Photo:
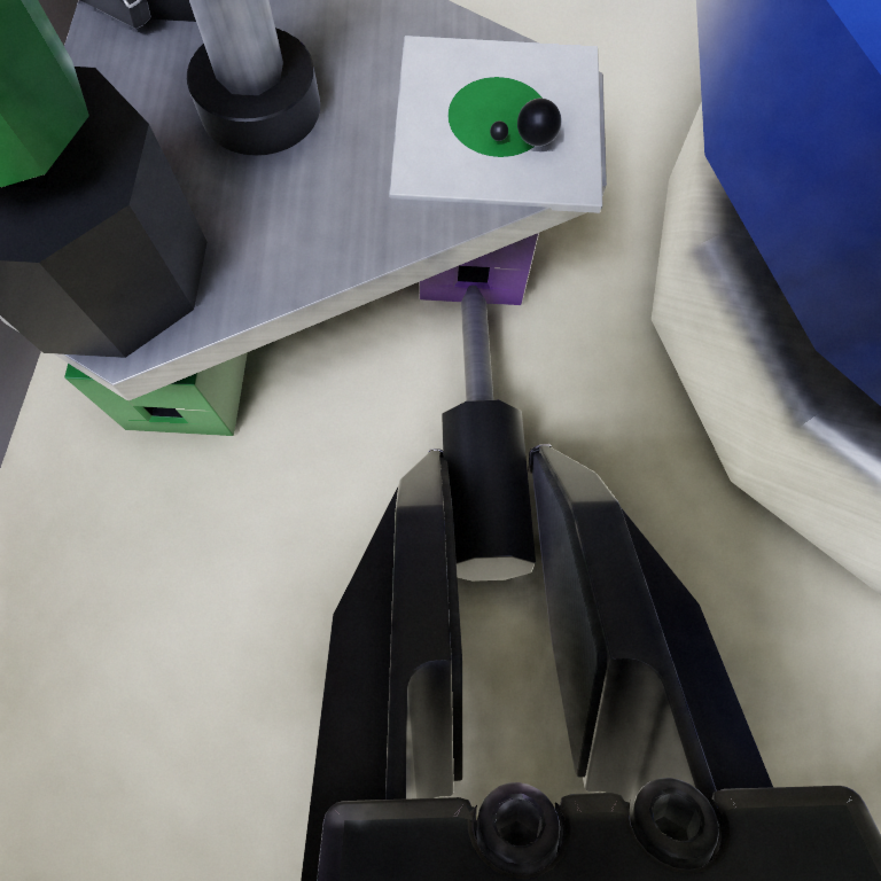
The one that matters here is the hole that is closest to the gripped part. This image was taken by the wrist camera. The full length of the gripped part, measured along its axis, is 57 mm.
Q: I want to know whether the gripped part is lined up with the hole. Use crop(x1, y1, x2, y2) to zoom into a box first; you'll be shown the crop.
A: crop(370, 160, 610, 400)
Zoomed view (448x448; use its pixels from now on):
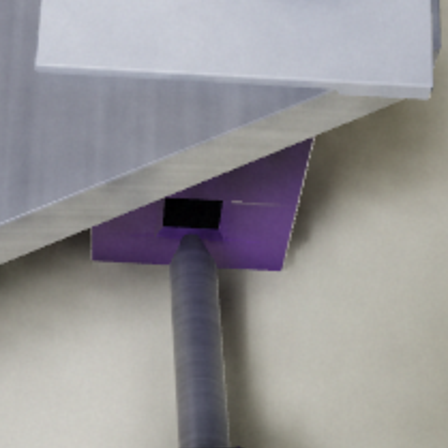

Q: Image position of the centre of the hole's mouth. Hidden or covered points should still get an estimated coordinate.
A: [192, 217]

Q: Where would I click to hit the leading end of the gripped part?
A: [190, 237]

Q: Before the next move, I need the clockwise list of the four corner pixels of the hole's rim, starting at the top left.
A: [163, 199], [222, 202], [219, 234], [163, 232]

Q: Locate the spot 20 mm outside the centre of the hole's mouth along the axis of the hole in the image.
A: [183, 384]

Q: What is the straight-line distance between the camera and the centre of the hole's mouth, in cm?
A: 14.5 cm

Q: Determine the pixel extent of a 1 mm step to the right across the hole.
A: 9.3

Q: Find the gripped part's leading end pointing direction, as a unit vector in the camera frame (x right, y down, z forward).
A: [-0.03, -0.90, 0.44]

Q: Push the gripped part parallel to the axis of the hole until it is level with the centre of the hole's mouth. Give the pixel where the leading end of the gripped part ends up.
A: [192, 209]

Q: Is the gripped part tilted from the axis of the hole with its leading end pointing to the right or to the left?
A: left

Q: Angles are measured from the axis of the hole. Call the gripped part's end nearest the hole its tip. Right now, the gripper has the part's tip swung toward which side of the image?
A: Left

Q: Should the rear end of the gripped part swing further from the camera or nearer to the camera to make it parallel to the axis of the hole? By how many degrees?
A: further, 6°

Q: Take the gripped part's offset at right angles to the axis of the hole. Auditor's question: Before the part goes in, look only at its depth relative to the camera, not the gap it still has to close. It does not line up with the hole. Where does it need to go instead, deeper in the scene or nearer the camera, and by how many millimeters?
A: Deeper in the scene, 1.6 mm

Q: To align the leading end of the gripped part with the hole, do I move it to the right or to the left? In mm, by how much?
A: right, 0.1 mm
